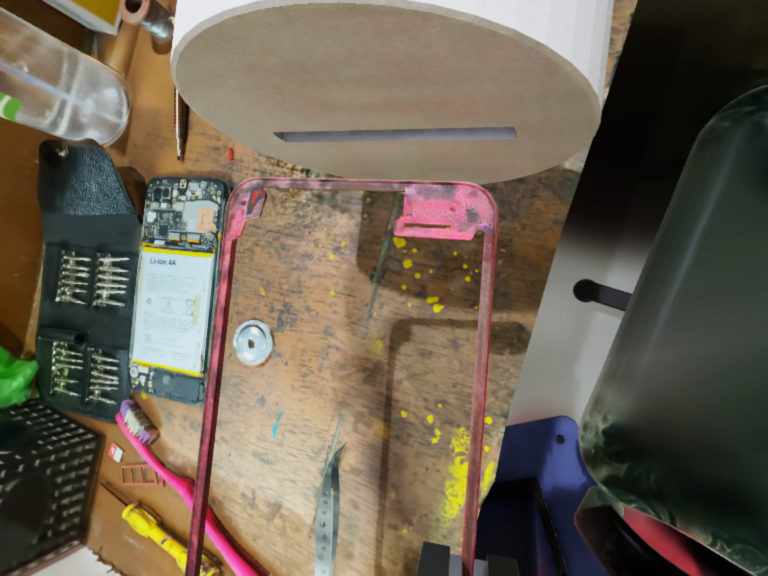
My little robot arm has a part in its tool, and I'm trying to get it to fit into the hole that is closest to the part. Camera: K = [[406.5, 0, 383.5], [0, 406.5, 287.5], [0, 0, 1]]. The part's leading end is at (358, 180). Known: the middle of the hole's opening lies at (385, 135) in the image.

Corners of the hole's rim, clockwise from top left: (270, 132), (515, 126), (516, 139), (285, 142)
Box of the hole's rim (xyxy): [270, 126, 516, 142]
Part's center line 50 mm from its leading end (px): (341, 364)
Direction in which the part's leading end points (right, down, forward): [0.09, -0.99, 0.06]
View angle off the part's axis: 72 degrees
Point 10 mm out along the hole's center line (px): (381, 167)
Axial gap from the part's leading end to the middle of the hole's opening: 19.2 mm
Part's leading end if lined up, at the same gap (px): (378, 196)
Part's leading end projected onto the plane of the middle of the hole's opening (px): (366, 111)
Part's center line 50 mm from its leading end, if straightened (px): (338, 362)
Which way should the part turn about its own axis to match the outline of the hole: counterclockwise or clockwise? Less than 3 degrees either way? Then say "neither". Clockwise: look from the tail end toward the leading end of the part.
Counterclockwise
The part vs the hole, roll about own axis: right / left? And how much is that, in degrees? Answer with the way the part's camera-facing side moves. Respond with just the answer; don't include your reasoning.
Right, 8 degrees
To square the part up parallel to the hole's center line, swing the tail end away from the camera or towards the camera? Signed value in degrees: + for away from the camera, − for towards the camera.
+4
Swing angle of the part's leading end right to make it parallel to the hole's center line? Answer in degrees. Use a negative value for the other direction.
+1
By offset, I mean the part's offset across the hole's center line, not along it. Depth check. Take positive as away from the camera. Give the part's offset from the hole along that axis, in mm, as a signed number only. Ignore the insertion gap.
-15.9
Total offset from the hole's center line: 17.1 mm
